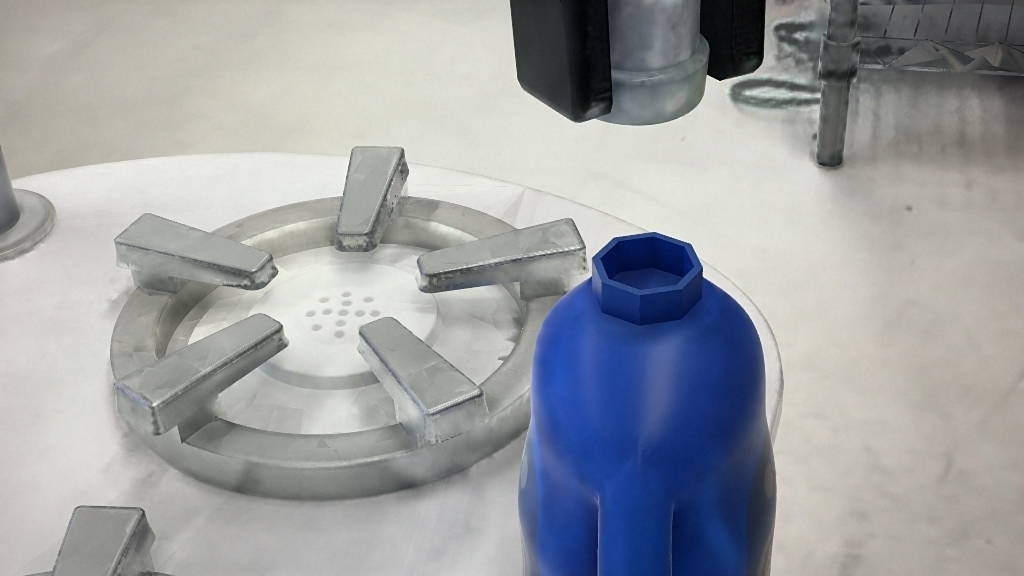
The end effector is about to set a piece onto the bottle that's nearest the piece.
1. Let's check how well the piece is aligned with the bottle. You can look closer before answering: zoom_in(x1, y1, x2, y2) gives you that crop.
zoom_in(460, 0, 860, 400)
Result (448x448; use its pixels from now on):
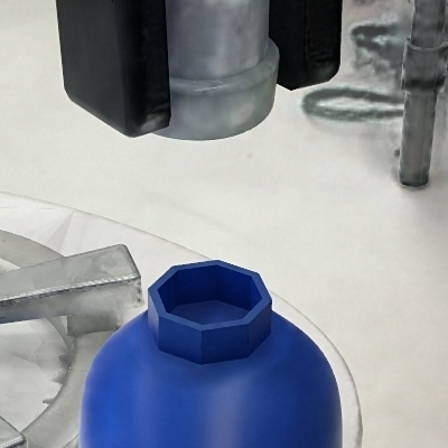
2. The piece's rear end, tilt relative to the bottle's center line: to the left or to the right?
right
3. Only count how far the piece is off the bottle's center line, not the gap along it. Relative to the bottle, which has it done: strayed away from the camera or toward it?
away
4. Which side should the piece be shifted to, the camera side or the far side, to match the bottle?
The camera side, 4.9 mm.
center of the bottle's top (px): (209, 293)
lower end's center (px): (190, 97)
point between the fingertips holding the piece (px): (200, 89)
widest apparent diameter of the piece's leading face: 166 px
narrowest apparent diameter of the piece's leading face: 90 px
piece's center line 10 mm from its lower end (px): (196, 39)
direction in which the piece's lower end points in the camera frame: [-0.02, 0.76, 0.65]
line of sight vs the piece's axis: 57°
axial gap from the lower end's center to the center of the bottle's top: 32.1 mm
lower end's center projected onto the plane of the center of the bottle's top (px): (190, 276)
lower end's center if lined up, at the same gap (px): (210, 112)
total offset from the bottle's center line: 5.7 mm
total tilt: 7°
